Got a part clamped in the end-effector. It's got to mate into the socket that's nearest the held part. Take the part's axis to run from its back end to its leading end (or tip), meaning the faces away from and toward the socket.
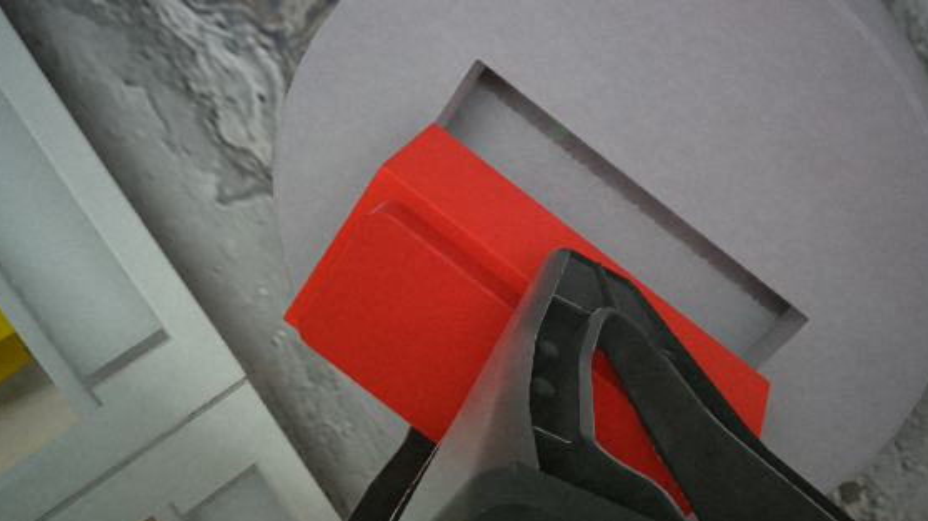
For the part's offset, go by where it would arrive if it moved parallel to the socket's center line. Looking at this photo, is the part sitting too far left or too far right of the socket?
It's sitting too far left.
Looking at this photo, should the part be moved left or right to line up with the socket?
It should be moved right.
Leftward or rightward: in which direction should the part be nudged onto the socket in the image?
Rightward
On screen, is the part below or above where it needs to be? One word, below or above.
below
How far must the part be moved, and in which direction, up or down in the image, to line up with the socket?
1 mm up
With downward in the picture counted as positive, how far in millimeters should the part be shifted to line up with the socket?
-1 mm
